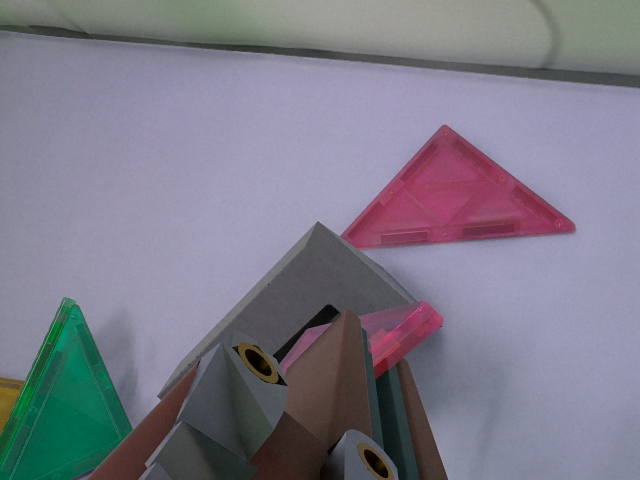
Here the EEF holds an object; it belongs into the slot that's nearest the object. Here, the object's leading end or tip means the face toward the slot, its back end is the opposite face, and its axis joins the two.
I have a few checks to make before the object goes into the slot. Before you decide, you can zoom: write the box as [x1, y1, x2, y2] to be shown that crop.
[220, 150, 510, 440]
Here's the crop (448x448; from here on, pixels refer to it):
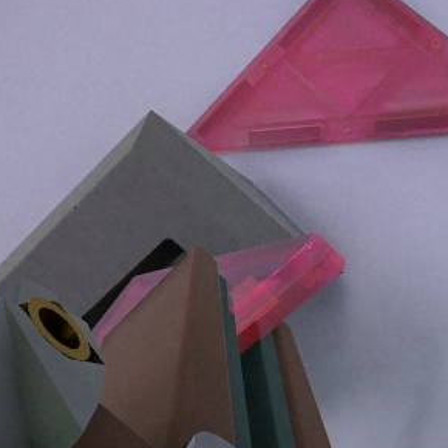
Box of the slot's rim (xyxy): [50, 235, 200, 373]
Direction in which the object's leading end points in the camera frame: [0.17, -0.35, 0.92]
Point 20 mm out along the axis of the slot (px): x=103, y=359
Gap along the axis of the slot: 17 mm
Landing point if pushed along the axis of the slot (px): x=159, y=246
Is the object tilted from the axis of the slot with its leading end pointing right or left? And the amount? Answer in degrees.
1 degree right
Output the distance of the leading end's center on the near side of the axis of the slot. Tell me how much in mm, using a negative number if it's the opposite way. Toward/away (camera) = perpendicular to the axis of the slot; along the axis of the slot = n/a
17
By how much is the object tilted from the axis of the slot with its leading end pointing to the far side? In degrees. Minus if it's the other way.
1
